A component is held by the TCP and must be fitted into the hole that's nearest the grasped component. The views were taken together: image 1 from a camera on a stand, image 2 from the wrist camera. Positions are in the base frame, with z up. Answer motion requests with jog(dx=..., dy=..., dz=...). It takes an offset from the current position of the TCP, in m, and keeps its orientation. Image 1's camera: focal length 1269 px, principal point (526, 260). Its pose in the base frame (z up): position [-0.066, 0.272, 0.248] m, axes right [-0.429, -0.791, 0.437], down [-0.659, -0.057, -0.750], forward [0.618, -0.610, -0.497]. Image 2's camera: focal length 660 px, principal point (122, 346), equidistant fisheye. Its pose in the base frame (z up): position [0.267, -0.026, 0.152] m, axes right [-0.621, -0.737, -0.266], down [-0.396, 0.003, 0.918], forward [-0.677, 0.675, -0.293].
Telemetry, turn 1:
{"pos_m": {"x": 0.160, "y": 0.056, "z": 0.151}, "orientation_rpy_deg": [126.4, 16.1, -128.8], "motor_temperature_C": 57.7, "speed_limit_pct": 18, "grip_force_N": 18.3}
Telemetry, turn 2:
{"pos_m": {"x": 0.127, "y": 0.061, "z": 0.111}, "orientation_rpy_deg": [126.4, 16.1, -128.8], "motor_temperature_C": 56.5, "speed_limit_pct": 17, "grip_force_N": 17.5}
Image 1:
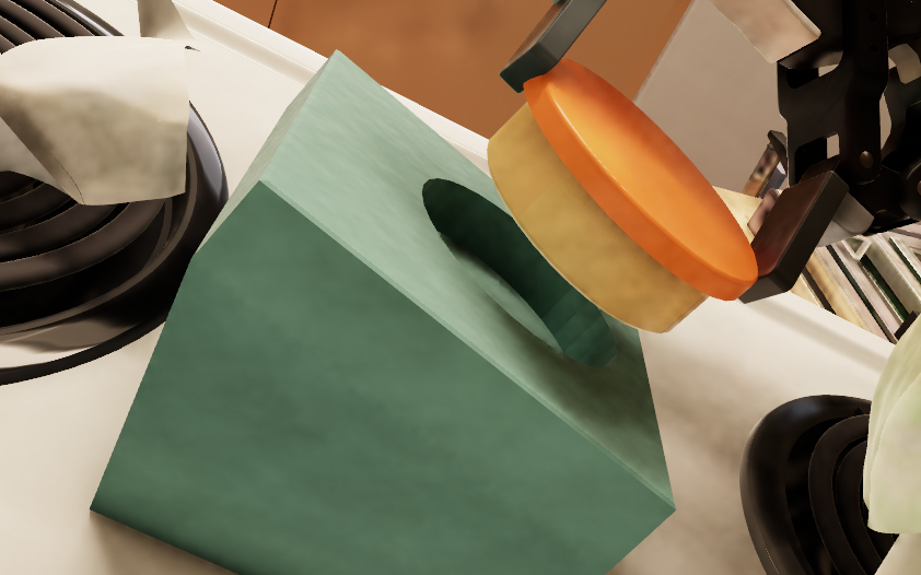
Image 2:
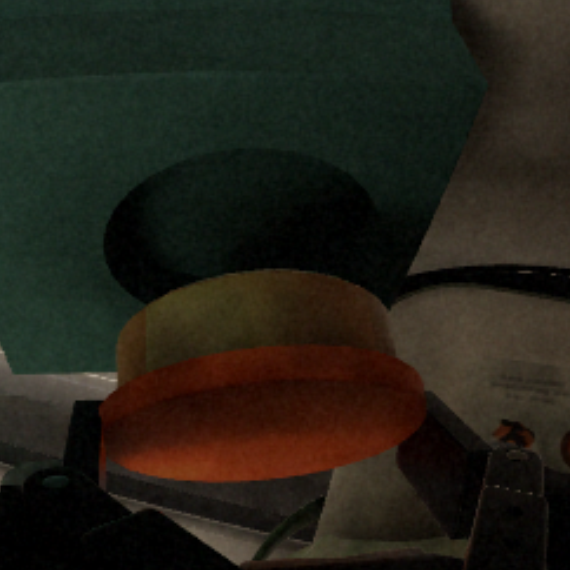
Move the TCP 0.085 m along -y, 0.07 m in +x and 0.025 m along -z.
jog(dx=0.070, dy=-0.085, dz=-0.025)
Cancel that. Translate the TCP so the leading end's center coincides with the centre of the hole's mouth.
jog(dx=0.009, dy=0.003, dz=-0.020)
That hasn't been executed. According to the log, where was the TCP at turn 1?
{"x": 0.160, "y": 0.056, "z": 0.151}
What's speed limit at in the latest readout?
17%
